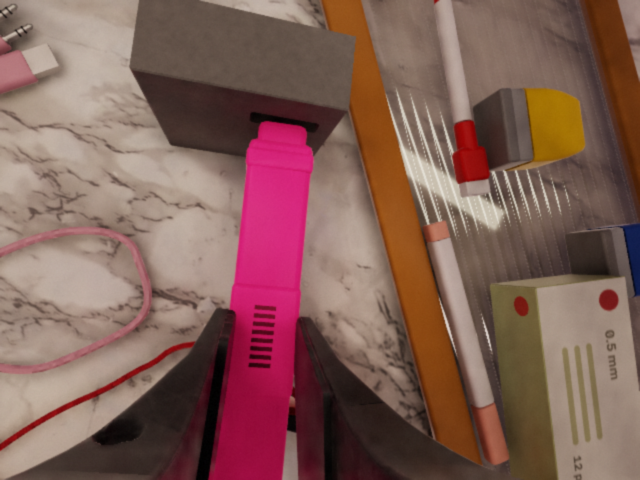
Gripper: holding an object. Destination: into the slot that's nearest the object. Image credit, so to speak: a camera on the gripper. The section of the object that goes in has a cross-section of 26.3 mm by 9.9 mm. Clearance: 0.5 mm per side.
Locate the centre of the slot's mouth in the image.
(284, 122)
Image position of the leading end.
(283, 124)
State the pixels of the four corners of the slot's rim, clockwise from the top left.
(250, 111), (320, 124), (314, 133), (249, 121)
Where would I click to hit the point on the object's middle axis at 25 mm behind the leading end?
(277, 184)
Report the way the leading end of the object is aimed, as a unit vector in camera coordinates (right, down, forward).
[0.09, -0.99, 0.10]
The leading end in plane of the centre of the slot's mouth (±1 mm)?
yes
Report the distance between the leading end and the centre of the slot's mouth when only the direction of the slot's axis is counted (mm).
0.1
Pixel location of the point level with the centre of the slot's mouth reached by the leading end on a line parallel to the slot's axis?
(283, 124)
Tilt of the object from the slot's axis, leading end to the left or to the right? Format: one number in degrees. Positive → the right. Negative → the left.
0
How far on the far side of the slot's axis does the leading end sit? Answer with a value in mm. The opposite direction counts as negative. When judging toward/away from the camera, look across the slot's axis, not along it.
+1.8
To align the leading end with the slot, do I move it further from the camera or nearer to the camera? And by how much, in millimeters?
1.8 mm nearer
